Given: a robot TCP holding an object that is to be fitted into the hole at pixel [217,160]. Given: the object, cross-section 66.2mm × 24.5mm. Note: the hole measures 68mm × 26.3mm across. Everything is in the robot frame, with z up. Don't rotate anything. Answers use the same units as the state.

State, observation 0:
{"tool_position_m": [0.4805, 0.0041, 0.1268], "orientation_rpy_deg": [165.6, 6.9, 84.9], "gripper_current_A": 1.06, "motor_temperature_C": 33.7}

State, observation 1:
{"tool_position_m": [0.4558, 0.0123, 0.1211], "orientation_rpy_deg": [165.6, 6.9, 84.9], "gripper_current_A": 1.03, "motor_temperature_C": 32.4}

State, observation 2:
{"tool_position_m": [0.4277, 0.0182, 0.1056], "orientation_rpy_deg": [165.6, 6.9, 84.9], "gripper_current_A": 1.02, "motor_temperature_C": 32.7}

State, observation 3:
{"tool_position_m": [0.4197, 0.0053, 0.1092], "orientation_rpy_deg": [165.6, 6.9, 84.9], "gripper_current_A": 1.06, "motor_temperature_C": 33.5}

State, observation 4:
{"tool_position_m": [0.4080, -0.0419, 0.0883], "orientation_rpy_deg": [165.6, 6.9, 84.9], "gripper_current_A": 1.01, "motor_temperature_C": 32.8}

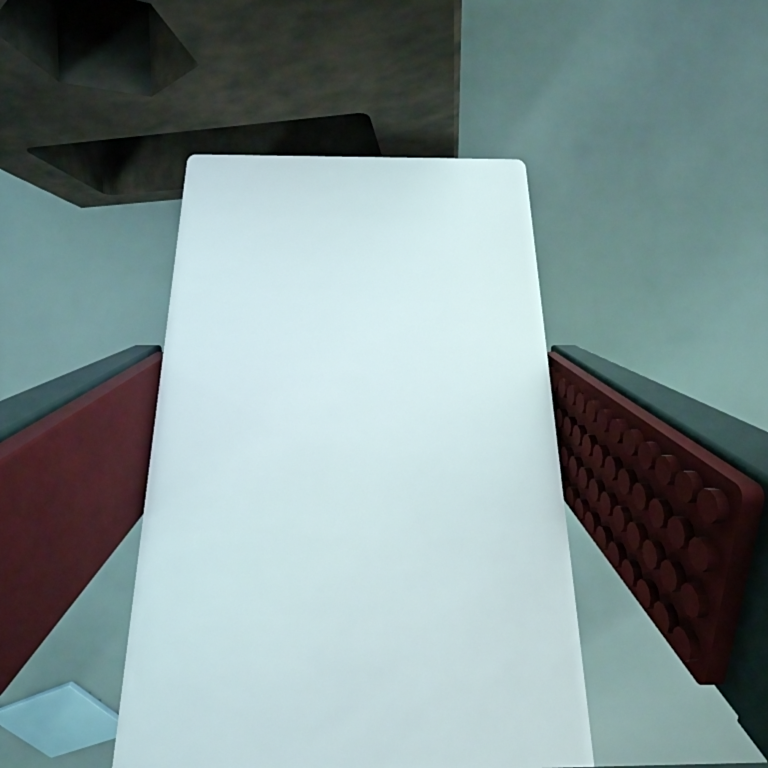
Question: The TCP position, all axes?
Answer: [0.4080, -0.0419, 0.0883]

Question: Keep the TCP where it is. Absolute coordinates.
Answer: [0.4080, -0.0419, 0.0883]

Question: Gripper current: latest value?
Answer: 1.01 A
